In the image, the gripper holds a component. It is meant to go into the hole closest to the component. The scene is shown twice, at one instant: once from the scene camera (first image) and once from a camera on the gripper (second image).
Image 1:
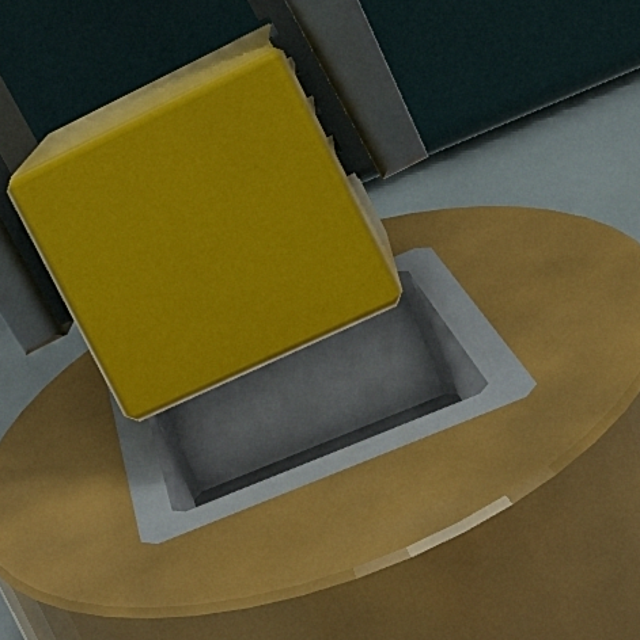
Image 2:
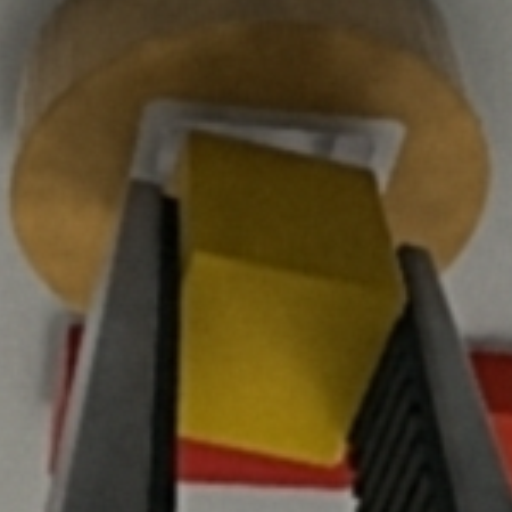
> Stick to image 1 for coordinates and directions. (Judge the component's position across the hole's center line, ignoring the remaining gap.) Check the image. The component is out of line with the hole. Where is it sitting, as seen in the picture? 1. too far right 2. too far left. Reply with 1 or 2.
2
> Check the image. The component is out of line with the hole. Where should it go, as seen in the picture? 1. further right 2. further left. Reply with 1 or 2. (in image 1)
1
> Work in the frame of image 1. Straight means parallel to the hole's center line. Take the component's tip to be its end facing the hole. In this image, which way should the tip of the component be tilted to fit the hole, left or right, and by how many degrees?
Left, 4 degrees
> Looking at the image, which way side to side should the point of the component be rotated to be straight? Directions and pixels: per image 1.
Left
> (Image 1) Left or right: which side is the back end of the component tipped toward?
Left
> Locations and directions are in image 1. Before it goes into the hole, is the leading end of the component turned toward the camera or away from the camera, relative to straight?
toward
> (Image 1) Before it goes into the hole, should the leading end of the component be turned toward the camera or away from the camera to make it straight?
away
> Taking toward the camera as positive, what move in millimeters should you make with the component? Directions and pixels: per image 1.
2.0 mm
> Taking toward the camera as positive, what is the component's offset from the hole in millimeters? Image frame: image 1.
-2.0 mm
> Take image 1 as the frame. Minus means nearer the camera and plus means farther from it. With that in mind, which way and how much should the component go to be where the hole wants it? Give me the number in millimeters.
-2.0 mm
